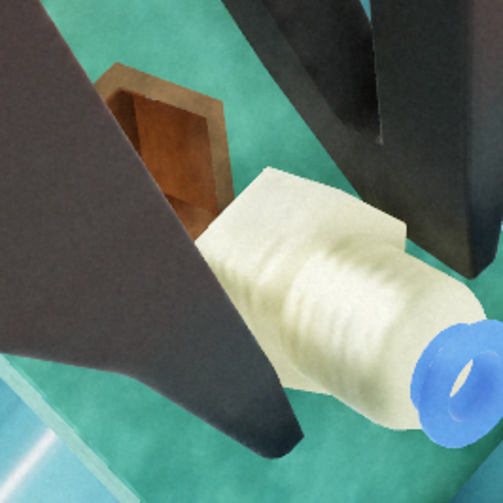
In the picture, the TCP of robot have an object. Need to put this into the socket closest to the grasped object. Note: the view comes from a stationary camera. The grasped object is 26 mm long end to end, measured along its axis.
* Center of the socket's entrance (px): [134, 189]
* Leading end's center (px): [264, 261]
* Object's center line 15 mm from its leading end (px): [381, 331]
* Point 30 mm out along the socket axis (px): [307, 263]
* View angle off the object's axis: 48°
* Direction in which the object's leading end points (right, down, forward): [-0.63, -0.39, 0.67]
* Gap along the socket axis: 20 mm
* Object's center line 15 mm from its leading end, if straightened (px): [364, 306]
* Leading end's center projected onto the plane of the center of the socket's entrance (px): [157, 213]
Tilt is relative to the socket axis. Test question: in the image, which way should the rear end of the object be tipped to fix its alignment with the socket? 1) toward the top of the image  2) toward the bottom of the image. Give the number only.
1
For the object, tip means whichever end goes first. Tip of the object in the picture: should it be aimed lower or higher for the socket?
lower
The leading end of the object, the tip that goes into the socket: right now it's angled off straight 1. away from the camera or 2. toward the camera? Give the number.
2
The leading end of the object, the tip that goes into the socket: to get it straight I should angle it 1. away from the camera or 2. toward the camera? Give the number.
1
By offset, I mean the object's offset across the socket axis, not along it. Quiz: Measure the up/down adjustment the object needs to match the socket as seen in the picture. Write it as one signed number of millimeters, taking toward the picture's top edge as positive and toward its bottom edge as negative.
+1 mm
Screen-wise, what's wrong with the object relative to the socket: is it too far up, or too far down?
It's too far down on the screen.
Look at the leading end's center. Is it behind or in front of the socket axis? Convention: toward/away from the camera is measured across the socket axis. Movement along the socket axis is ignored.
Behind
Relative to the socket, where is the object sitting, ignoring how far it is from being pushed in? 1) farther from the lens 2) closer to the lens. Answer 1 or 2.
1
